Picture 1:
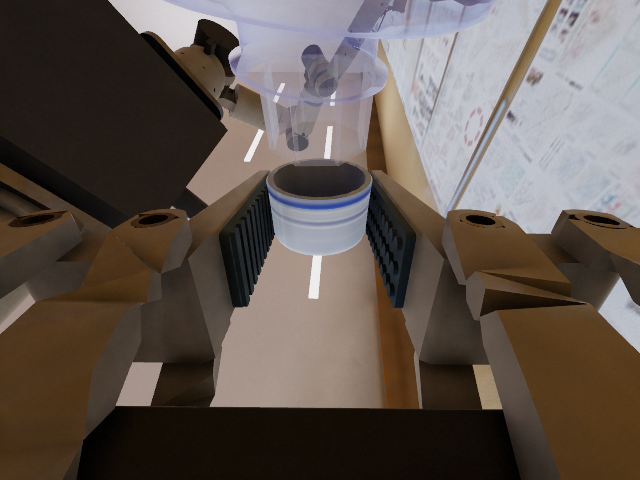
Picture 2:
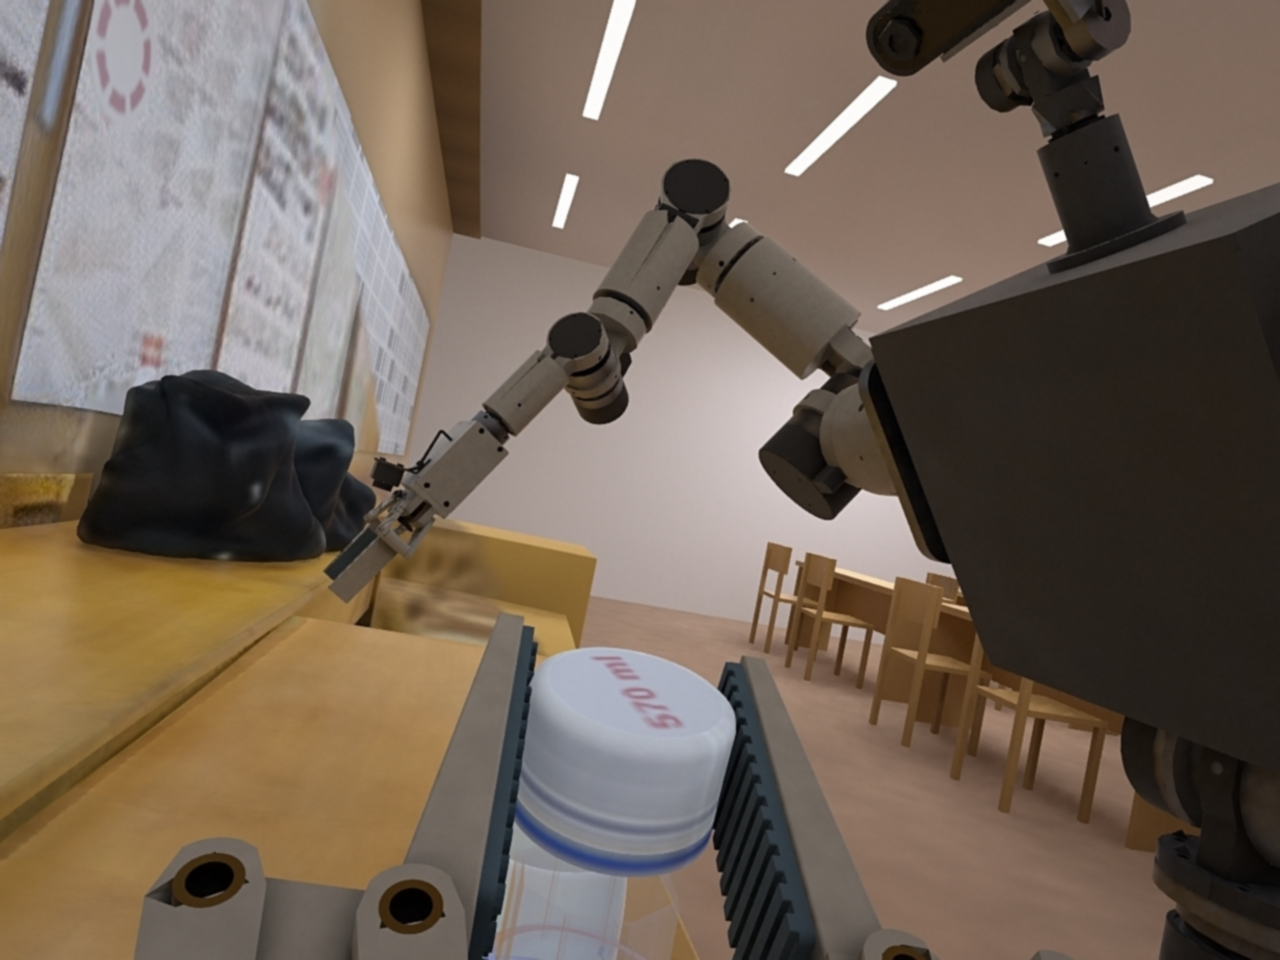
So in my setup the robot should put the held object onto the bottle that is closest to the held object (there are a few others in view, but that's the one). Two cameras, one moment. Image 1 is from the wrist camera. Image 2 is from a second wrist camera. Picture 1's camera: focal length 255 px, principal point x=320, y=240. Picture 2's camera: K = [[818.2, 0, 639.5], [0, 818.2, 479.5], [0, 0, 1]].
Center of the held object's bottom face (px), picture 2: x=608, y=806
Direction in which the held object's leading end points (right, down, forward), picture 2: [-0.21, 0.96, 0.19]
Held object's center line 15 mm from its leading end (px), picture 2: x=628, y=722
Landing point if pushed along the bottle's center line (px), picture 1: x=318, y=140
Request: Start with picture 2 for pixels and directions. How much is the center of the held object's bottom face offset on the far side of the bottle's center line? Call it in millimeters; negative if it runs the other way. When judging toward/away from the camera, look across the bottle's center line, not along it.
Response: 0
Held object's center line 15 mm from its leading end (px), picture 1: x=319, y=215
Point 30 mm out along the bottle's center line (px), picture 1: x=319, y=215
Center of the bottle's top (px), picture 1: x=318, y=140
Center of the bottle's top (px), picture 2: x=595, y=878
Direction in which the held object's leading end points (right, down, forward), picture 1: [-0.01, -0.80, -0.60]
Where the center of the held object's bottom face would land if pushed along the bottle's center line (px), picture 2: x=594, y=879
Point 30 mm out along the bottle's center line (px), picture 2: x=630, y=696
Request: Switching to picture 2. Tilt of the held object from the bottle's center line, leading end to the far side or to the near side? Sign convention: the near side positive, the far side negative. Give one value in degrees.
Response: -12
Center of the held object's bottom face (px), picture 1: x=319, y=175
